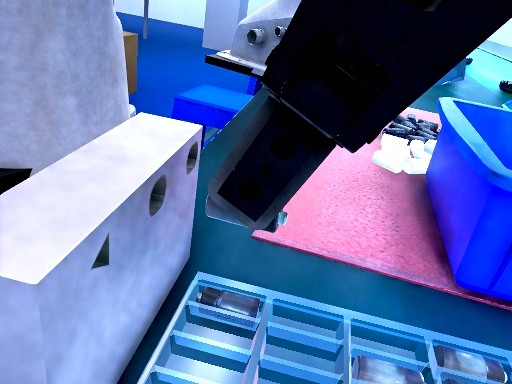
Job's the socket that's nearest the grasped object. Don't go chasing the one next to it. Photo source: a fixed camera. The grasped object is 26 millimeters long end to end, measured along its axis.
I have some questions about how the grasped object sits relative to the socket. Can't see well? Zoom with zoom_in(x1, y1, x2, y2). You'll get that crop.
zoom_in(110, 90, 330, 310)
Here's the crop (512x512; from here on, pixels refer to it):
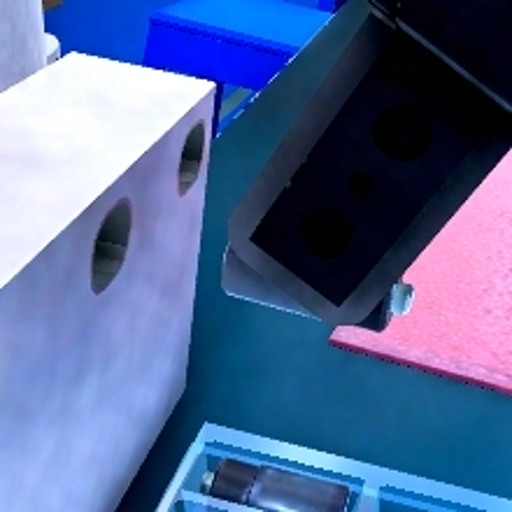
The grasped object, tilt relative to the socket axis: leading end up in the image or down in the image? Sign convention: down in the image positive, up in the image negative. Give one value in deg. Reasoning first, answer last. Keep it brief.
Leading end at (236, 254)
20 mm back along its center line: (367, 289)
If it were straight, that would be at (369, 284)
The difference has a component of 4.9 px down in the image
At about 7.02 px/mm, that's 4.9 / 7.02 = 0.7 mm
Its rear end leans asin(0.7 / 20) = 2° that way, so its leading end points up in the image
Answer: -2
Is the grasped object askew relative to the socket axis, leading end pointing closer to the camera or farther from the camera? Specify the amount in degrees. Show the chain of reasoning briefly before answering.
If it were straight, the grasped object would be seen about 79° from end-on
It's seen about 74° from end-on
Its rear end leans 79 - 74 = 5° closer to the camera, so its leading end points farther from the camera
Answer: Farther, 5 deg
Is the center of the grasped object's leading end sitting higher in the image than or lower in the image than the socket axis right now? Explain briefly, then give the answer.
Leading end at (236, 254), socket at (112, 245)
Gap along the axis ≈ 17.7 mm
Pushed straight in, it lands at (120, 227)
Its miss has a component of 19.1 px up in the image
Scale that way ≈ 6.85 px/mm
Offset = 19.1 / 6.85 = 2.8 mm
Answer: Higher
